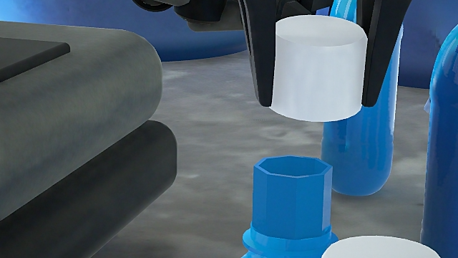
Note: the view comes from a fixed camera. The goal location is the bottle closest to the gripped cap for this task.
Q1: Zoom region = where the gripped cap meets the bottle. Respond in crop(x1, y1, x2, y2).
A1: crop(218, 0, 458, 240)
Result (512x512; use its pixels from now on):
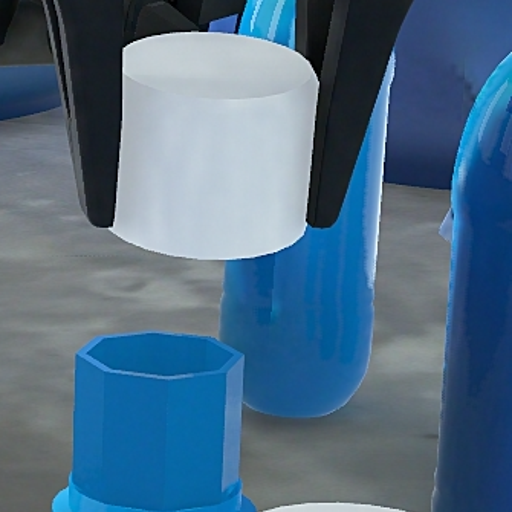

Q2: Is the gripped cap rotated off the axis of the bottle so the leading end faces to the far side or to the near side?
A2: Far side

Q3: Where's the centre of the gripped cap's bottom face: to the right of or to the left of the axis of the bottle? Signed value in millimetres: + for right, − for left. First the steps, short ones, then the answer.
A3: Leading end at (203, 216), bottle at (160, 353)
Gap along the axis ≈ 21.5 mm
Pushed straight on, it lands at (197, 354)
Its miss has a component of 37.4 px right
Scale that way ≈ 6.62 px/mm
Offset = 37.4 / 6.62 = 5.6 mm
Final answer: +5.6

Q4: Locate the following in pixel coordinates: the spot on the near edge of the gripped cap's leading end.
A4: (201, 259)

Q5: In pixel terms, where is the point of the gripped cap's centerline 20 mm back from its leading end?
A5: (212, 90)

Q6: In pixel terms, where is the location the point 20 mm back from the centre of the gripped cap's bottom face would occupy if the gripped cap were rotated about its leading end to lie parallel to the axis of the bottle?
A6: (208, 84)

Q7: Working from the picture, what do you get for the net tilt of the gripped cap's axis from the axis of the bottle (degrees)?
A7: 10 deg
